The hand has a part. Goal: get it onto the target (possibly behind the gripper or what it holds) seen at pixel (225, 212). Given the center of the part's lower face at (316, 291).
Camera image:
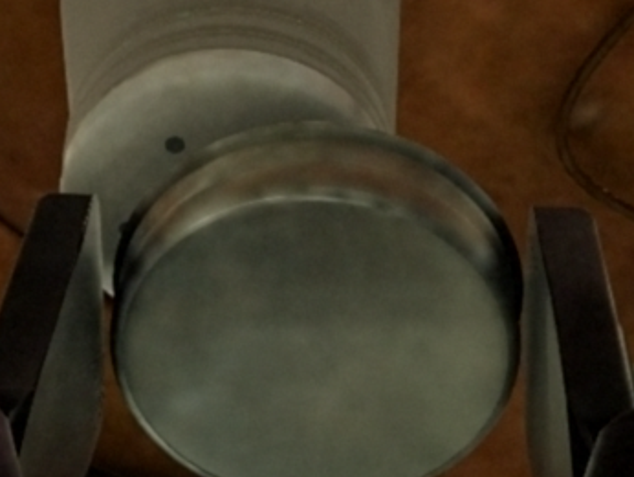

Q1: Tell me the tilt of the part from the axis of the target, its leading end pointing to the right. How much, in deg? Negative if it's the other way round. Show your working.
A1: Leading end at (316, 291)
10 mm back along its center line: (314, 351)
If it were straight, that would be at (317, 354)
The difference has a component of 2.8 px to the left
At about 9.61 px/mm, that's 2.8 / 9.61 = 0.3 mm
Its back end leans asin(0.3 / 10) = 2° that way, so its leading end points to the right
=> 2
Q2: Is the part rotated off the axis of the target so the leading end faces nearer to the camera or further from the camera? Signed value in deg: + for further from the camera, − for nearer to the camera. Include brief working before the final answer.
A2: If it were straight, the part would be seen about 41° from end-on
It's seen about 38° from end-on
Its back end leans 41 - 38 = 3° nearer to the camera, so its leading end points further from the camera
=> 3
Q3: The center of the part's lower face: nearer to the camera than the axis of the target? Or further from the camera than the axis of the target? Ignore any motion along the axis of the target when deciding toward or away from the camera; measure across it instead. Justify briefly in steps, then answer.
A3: Leading end at (316, 291), target at (225, 212)
Gap along the axis ≈ 15.2 mm
Pushed straight on, it lands at (316, 205)
Its miss has a component of 10.1 px nearer to the camera
Scale that way ≈ 6.79 px/mm
Offset = 10.1 / 6.79 = 1.5 mm
=> Nearer
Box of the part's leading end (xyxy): [114, 118, 522, 444]
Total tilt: 3°
